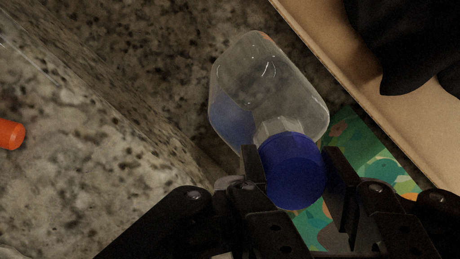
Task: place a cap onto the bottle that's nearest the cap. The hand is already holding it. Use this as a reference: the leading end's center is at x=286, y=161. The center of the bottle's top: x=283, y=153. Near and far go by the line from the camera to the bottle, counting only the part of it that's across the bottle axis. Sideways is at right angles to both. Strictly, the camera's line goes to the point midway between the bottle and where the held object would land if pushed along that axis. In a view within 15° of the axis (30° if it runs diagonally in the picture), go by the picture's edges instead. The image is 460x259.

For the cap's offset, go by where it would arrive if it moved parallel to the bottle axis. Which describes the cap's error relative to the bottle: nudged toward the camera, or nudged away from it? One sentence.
It's nudged away from the camera.
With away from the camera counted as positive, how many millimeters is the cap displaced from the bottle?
3.6 mm
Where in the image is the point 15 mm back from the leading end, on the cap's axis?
x=292, y=177
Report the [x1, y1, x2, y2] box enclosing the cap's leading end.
[252, 130, 320, 191]
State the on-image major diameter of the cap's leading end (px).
68
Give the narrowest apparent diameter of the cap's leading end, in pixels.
59
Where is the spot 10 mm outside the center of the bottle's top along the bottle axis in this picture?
x=287, y=162
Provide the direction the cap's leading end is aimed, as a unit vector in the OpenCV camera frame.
[-0.03, -0.35, 0.94]
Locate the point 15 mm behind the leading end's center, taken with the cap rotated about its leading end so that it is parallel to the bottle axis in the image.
x=292, y=177
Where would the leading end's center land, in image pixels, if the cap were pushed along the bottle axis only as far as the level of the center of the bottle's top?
x=285, y=159
